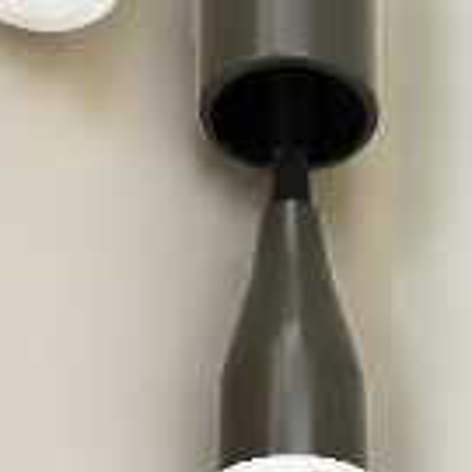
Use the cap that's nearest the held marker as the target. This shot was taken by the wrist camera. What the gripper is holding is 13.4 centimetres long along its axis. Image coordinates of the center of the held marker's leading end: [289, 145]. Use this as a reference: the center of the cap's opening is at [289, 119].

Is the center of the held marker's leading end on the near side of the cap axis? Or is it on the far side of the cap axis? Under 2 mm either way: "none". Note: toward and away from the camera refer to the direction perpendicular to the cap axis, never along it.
far side
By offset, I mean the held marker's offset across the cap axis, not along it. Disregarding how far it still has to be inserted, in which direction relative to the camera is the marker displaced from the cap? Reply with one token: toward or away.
away
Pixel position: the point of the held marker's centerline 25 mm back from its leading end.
[293, 395]
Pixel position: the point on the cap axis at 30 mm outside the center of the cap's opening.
[293, 428]
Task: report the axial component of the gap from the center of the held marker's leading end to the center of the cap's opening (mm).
0.8 mm
